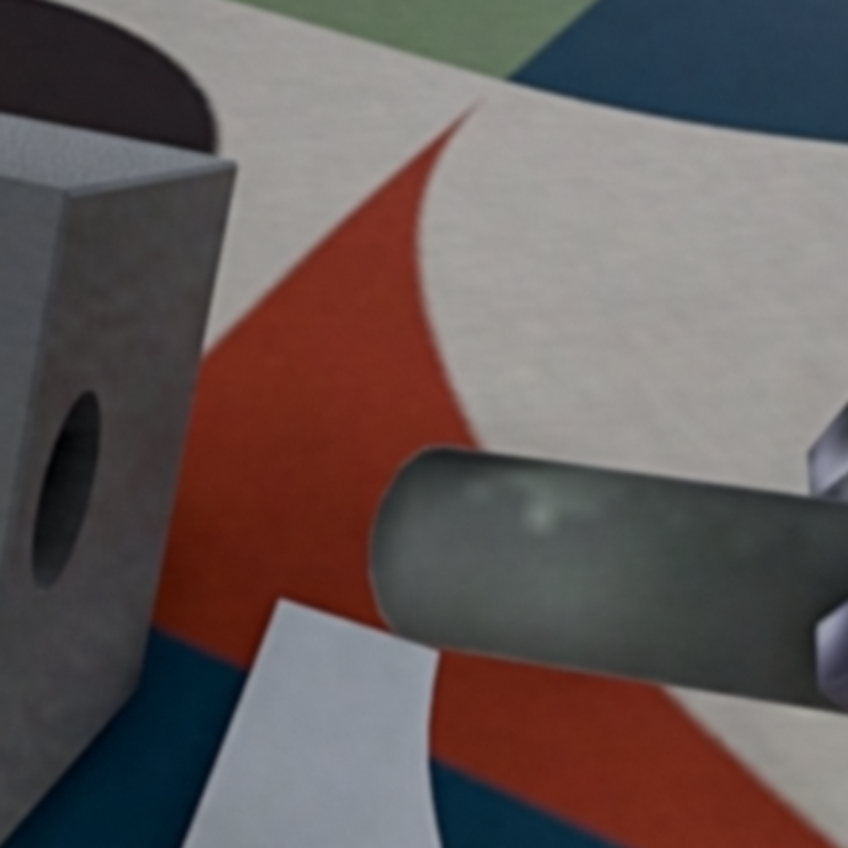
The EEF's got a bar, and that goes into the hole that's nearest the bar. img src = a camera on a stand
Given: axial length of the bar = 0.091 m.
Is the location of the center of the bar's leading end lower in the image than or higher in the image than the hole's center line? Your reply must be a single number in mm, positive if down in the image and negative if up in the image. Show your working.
Leading end at (371, 536), hole at (67, 490)
Gap along the axis ≈ 24.9 mm
Pushed straight in, it lands at (78, 463)
Its miss has a component of 29.1 px up in the image
Scale that way ≈ 12.01 px/mm
Offset = 29.1 / 12.01 = 2.4 mm
Final answer: -2.4

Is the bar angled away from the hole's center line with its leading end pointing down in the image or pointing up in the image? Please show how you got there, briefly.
Leading end at (371, 536)
30 mm back along its center line: (766, 596)
If it were straight, that would be at (758, 632)
The difference has a component of 37.3 px up in the image
At about 13.17 px/mm, that's 37.3 / 13.17 = 2.8 mm
Its back end leans asin(2.8 / 30) = 5° that way, so its leading end points down in the image
Final answer: Down
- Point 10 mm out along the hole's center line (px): (182, 520)
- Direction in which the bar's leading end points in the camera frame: [-0.95, -0.14, 0.26]
